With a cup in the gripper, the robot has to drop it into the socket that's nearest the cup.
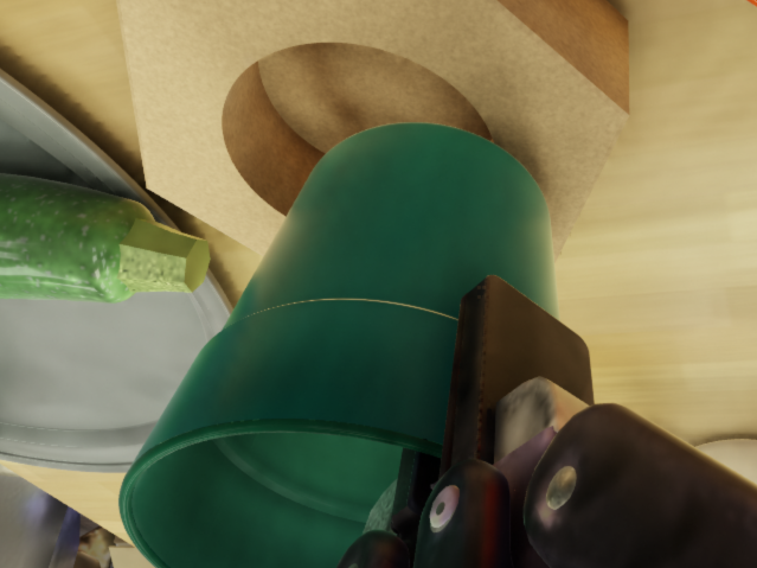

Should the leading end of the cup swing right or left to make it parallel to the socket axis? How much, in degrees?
0°
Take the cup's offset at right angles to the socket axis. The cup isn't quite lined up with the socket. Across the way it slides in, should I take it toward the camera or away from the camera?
toward
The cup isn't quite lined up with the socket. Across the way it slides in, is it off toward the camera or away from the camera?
away
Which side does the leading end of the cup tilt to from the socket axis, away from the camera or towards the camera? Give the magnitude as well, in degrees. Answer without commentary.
Away, 7°
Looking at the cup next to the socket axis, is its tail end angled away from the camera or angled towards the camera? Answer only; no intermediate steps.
Towards
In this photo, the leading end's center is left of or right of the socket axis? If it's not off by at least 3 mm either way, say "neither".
Right
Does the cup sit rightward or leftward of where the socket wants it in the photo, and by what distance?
Rightward, 19.2 mm
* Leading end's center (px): (426, 217)
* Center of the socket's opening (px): (358, 157)
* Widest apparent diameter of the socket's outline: 283 px
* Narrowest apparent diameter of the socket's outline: 193 px
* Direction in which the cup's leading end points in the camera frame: [0.12, -0.64, 0.76]
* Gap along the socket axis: 5.2 mm
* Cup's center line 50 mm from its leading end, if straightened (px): (383, 408)
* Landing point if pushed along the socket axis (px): (430, 200)
